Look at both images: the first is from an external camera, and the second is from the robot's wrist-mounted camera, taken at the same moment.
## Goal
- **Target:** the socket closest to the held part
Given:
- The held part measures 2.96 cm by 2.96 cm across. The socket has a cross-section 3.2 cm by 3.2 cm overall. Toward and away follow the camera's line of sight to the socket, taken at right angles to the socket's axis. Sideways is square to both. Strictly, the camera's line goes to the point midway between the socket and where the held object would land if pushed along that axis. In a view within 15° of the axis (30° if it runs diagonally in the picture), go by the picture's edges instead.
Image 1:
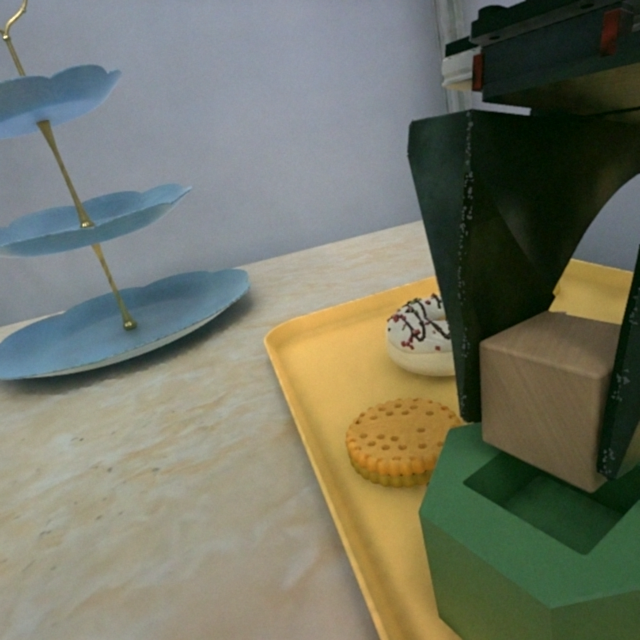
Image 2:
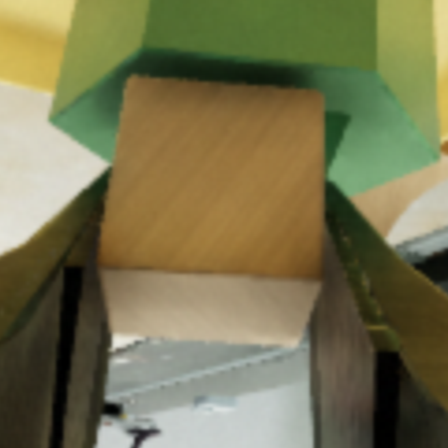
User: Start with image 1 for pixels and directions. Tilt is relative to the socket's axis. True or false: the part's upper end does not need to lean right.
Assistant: true

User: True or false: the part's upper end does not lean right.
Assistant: false

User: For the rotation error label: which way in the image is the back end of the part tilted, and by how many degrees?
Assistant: Right, 4°

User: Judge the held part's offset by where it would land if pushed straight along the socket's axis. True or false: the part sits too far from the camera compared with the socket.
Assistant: True

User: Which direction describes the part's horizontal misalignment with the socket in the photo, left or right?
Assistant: Right

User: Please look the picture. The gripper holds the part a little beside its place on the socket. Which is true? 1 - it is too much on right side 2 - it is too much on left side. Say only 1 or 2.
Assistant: 1

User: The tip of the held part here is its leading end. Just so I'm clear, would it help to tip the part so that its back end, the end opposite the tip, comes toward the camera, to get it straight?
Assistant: Yes

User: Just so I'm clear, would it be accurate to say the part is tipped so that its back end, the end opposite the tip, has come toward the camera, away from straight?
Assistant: No

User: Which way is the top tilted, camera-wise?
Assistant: Away from the camera.
